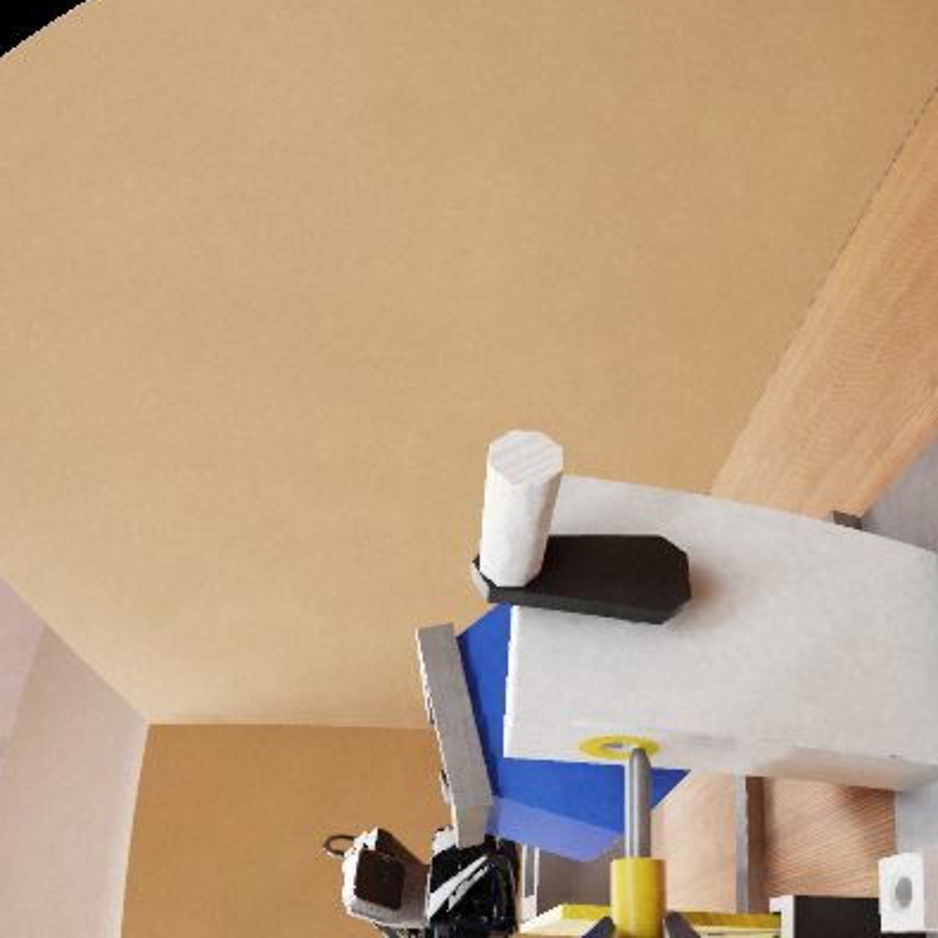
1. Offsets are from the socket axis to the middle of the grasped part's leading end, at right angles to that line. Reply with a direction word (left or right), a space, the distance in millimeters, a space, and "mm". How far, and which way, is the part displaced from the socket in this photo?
right 6 mm
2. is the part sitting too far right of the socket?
yes
